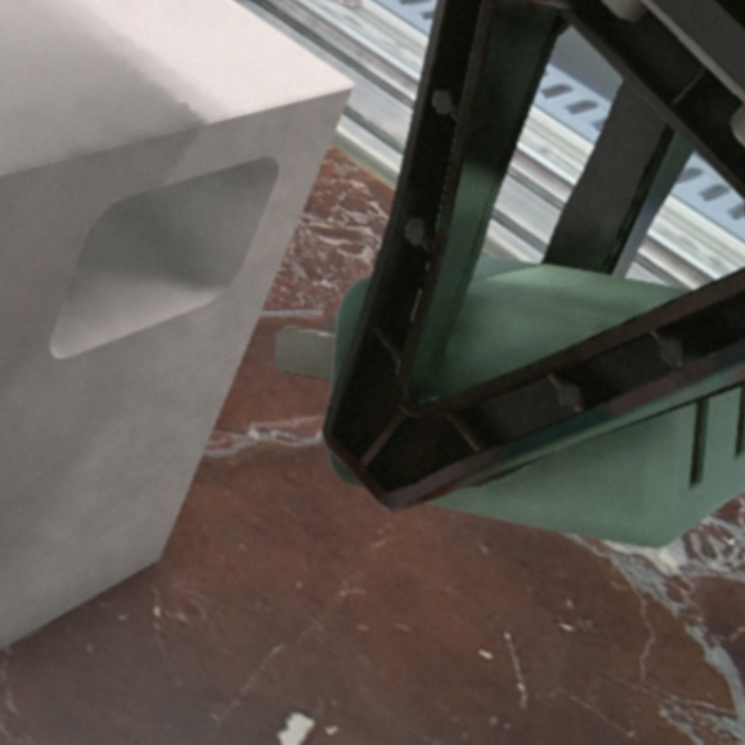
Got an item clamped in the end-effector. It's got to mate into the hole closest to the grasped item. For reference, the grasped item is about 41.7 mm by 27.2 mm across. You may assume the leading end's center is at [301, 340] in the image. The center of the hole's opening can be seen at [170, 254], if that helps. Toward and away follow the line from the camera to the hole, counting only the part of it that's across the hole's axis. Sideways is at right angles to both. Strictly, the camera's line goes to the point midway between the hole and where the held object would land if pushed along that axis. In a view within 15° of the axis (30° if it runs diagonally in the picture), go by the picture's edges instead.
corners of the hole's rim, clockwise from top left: [96, 205], [288, 150], [230, 294], [40, 368]
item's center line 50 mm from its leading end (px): [637, 405]
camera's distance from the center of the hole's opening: 24.3 cm
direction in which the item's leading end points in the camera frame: [-0.86, -0.10, 0.49]
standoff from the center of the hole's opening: 25.8 mm
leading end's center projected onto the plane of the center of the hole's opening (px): [173, 240]
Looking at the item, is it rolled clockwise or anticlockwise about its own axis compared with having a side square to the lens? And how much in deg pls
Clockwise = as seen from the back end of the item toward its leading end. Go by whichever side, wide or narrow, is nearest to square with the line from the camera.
anticlockwise, 13°
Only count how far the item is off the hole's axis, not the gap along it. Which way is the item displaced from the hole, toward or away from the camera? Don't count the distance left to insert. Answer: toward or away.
toward
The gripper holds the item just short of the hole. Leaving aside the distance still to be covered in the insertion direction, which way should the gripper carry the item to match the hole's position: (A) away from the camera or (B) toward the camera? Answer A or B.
A
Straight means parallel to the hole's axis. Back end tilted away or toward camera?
toward
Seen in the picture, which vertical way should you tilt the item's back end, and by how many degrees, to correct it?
Down, 23°
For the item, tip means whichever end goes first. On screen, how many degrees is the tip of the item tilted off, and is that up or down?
23°, down
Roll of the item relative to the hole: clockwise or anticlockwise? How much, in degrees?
clockwise, 10°
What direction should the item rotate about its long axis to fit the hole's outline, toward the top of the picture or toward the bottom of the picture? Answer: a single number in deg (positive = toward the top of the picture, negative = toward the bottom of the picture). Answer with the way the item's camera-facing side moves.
-10
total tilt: 26°
